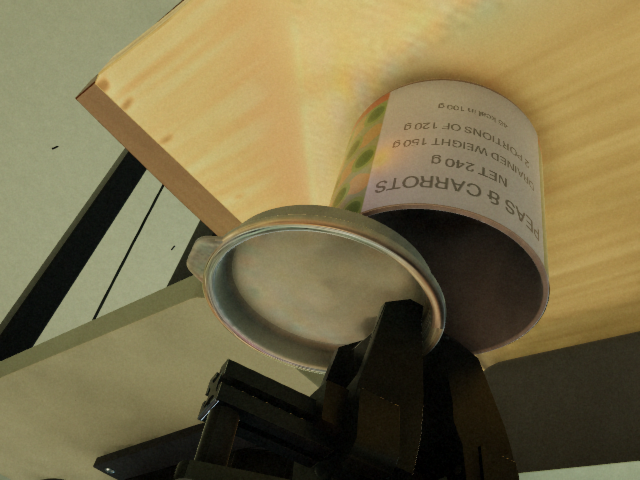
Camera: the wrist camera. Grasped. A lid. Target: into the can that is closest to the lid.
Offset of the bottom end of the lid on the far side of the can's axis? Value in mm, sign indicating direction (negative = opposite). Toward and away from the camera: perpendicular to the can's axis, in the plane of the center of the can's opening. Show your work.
Leading end at (326, 283), can at (425, 291)
Gap along the axis ≈ 2.6 mm
Pushed straight in, it lands at (328, 275)
Its miss has a component of 4.2 px away from the camera
Scale that way ≈ 2.34 px/mm
Offset = 4.2 / 2.34 = 1.8 mm
Answer: 1.8
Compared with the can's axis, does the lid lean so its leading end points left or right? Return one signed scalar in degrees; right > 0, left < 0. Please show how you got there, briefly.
Leading end at (326, 283)
10 mm back along its center line: (319, 312)
If it were straight, that would be at (318, 311)
The difference has a component of 0.8 px right
At about 3.8 px/mm, that's 0.8 / 3.8 = 0.2 mm
Its back end leans asin(0.2 / 10) = 1° that way, so its leading end points left
Answer: -1
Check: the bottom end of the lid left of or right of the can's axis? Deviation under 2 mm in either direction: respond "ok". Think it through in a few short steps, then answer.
Leading end at (326, 283), can at (425, 291)
Gap along the axis ≈ 2.6 mm
Pushed straight in, it lands at (328, 275)
Its miss has a component of 97.8 px left
Scale that way ≈ 3.69 px/mm
Offset = 97.8 / 3.69 = 26.5 mm
Answer: Left
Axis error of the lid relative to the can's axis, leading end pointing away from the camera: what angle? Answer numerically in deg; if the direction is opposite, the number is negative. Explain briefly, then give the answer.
Leading end at (326, 283)
10 mm back along its center line: (319, 312)
If it were straight, that would be at (318, 311)
The difference has a component of 0.0 px away from the camera
At about 2.26 px/mm, that's 0.0 / 2.26 = 0.0 mm
Its back end leans asin(0.0 / 10) = 0° that way
Answer: 0
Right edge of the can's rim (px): (537, 314)
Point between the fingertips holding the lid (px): (407, 334)
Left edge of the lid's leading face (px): (223, 263)
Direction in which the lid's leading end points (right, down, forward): [0.19, -0.71, 0.67]
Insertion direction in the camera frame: [0.21, -0.71, 0.67]
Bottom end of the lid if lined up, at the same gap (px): (424, 298)
